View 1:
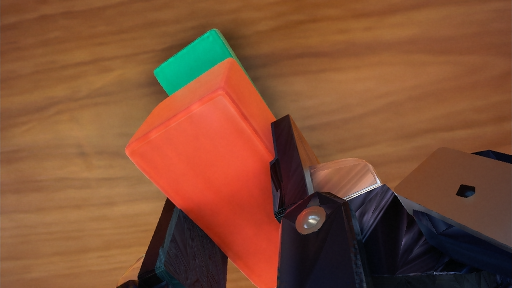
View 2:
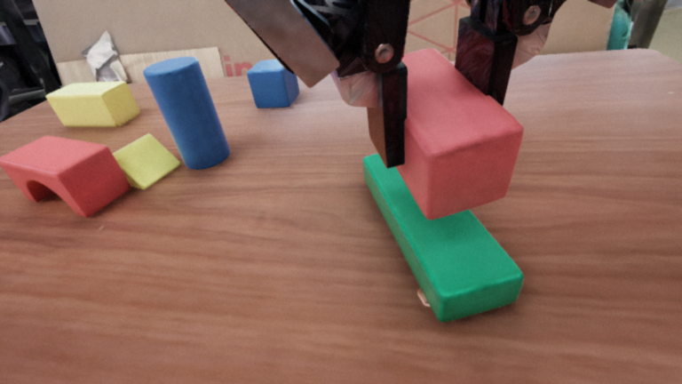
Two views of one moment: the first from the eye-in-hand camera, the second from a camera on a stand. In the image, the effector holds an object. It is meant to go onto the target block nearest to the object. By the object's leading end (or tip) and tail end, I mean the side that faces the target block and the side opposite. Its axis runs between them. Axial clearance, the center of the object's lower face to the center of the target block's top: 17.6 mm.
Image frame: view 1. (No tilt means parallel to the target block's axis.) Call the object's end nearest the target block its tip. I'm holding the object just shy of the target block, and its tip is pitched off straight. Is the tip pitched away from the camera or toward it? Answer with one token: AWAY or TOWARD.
TOWARD
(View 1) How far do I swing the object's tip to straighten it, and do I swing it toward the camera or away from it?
9°, away from the camera
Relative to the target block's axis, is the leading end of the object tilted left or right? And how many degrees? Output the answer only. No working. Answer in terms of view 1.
Left, 3°
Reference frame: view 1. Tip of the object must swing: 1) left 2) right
2
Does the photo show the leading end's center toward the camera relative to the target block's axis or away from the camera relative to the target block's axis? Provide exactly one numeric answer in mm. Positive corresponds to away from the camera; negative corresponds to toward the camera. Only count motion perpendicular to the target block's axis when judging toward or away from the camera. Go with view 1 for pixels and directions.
-5.7
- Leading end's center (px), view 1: (248, 153)
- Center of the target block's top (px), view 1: (249, 149)
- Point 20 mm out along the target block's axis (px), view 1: (246, 171)
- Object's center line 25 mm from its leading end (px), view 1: (246, 201)
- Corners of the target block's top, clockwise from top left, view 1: (149, 71), (213, 26), (335, 216), (277, 245)
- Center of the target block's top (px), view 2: (424, 201)
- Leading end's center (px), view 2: (429, 157)
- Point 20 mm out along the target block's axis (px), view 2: (425, 159)
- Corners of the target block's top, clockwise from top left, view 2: (361, 156), (414, 143), (528, 274), (442, 299)
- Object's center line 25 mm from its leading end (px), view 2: (431, 101)
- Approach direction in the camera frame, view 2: [0.12, 0.80, 0.59]
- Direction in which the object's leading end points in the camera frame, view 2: [0.15, 0.69, 0.71]
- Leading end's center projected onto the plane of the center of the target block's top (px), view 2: (428, 193)
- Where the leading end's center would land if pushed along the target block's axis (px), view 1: (250, 136)
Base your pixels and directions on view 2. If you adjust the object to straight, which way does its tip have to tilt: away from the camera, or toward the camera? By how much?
Toward the camera, 9 degrees
